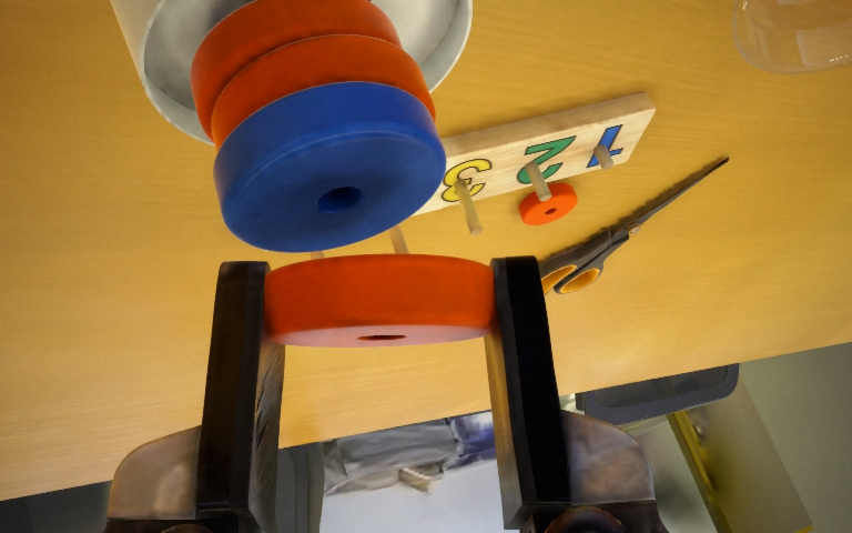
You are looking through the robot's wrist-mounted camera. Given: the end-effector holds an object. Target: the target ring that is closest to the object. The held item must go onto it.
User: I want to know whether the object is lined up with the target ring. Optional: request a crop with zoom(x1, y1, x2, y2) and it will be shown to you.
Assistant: zoom(140, 0, 600, 460)
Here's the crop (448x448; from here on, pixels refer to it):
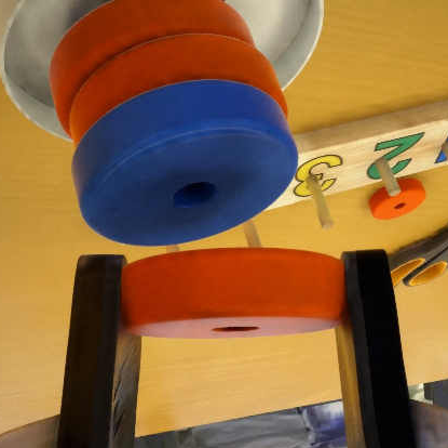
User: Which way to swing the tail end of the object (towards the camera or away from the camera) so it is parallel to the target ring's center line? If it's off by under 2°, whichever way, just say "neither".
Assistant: Towards
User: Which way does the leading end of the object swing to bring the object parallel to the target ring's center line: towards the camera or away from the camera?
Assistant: Away
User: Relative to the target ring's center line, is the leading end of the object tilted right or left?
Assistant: Right
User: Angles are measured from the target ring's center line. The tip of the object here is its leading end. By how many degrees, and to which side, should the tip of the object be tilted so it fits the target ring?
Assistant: 16° to the left
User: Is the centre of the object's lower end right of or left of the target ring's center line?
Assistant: Right
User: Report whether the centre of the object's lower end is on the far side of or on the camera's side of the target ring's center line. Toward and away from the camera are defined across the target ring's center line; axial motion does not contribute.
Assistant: Far side
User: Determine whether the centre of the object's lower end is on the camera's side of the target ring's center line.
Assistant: No
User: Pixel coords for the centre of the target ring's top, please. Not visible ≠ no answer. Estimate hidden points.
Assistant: [195, 195]
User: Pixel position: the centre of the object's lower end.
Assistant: [233, 268]
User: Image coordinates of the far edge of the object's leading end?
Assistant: [243, 285]
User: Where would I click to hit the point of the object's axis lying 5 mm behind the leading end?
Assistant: [234, 298]
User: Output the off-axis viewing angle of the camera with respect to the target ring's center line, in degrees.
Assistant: 62
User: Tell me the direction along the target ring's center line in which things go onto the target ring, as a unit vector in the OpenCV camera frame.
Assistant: [-0.31, -0.88, 0.37]
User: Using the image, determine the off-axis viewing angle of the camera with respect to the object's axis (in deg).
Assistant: 80
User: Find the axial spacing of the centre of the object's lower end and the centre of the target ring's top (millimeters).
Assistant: 13.8
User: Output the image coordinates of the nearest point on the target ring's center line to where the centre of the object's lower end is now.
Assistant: [218, 268]
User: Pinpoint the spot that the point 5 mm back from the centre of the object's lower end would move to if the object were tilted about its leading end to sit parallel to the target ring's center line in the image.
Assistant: [242, 295]
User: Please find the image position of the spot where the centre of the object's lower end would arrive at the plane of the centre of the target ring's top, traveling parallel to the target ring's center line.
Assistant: [210, 196]
